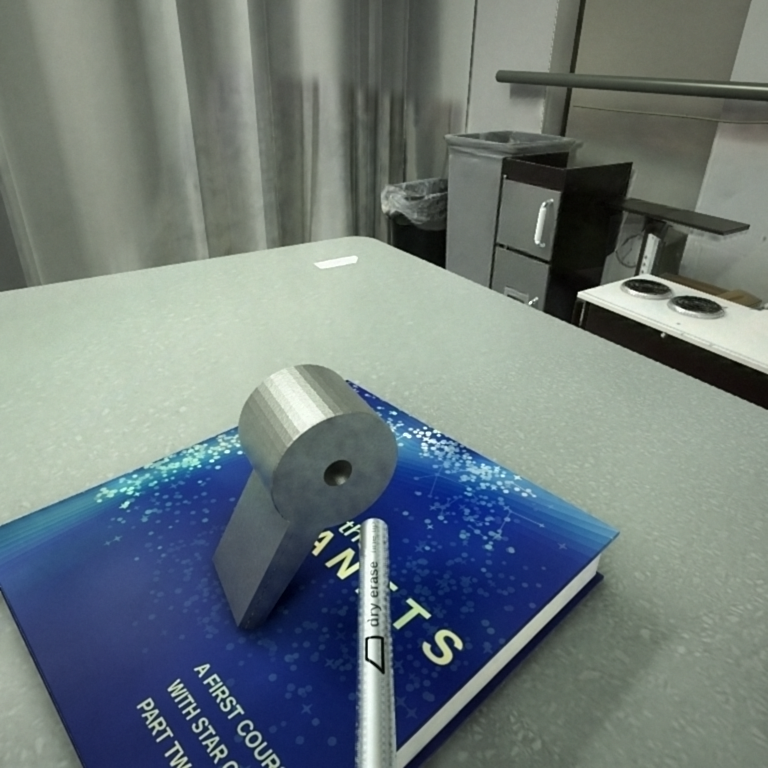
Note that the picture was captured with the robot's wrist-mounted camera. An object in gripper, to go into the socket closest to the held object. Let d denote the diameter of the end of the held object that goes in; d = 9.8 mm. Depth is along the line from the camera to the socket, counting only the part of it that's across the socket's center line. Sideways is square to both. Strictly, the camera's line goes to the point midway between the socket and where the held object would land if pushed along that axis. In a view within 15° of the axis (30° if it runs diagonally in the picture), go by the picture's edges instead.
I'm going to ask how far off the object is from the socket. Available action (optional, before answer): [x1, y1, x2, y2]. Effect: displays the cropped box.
[260, 410, 480, 630]
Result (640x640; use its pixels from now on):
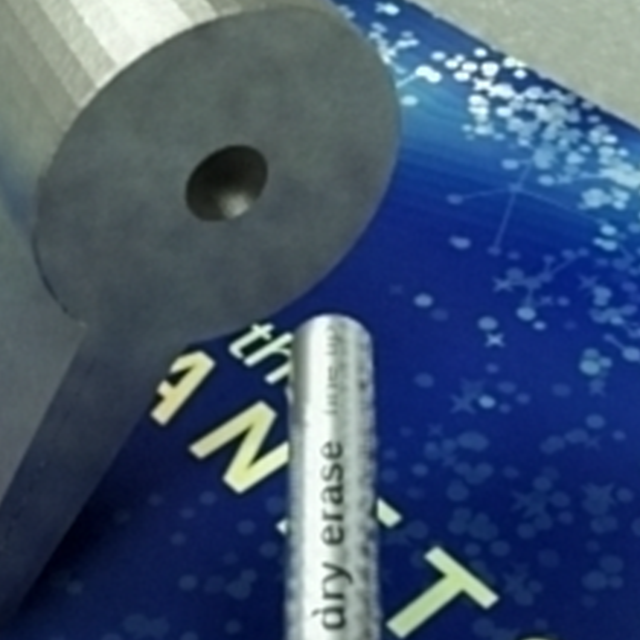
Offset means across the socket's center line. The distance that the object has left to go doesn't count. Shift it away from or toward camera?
Toward
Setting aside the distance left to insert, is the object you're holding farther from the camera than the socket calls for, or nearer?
Farther
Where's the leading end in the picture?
[330, 342]
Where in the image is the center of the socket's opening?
[226, 183]
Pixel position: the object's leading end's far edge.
[347, 369]
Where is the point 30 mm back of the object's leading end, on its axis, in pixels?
[332, 546]
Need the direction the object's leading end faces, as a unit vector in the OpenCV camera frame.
[-0.02, -0.50, 0.87]
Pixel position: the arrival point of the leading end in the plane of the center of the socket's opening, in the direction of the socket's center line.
[235, 211]
